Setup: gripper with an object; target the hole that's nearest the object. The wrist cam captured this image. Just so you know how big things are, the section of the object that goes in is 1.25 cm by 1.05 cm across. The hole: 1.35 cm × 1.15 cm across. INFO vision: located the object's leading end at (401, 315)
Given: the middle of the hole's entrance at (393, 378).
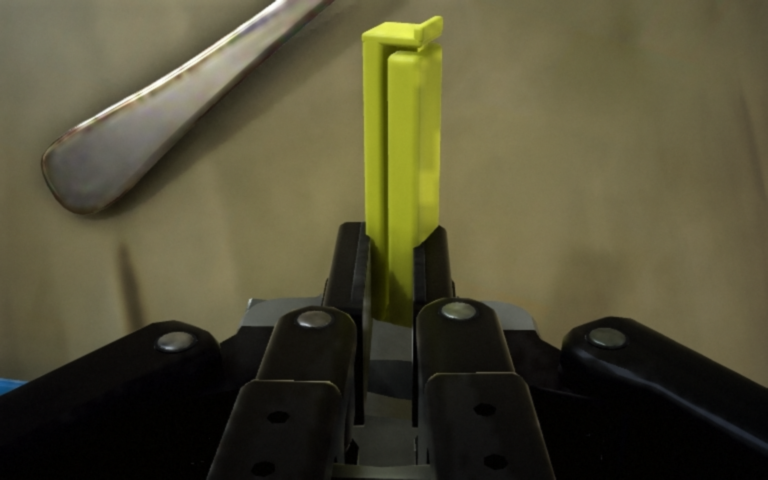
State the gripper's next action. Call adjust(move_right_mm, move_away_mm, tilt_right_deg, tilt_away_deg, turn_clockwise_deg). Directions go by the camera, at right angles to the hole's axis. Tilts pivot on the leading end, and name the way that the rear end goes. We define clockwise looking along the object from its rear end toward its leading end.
adjust(0.3, -0.8, 7, 0, -21)

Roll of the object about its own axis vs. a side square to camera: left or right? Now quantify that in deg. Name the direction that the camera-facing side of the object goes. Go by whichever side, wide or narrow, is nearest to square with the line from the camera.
21 deg left

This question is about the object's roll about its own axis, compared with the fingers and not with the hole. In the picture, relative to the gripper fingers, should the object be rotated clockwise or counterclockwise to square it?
It should be rotated counterclockwise.

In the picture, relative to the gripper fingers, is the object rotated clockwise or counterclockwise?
It's rotated clockwise.

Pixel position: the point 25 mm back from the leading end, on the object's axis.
(401, 194)

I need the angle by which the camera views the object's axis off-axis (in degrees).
60

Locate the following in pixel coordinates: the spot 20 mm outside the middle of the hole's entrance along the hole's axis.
(407, 289)

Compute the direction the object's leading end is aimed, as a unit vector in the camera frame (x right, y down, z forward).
[0.01, 0.91, 0.42]

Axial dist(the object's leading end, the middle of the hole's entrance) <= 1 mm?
no

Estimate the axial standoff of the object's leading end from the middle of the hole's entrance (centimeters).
1.38

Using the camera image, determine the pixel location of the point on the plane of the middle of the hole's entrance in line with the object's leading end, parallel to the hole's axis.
(392, 375)

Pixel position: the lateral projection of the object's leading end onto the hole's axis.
(402, 317)
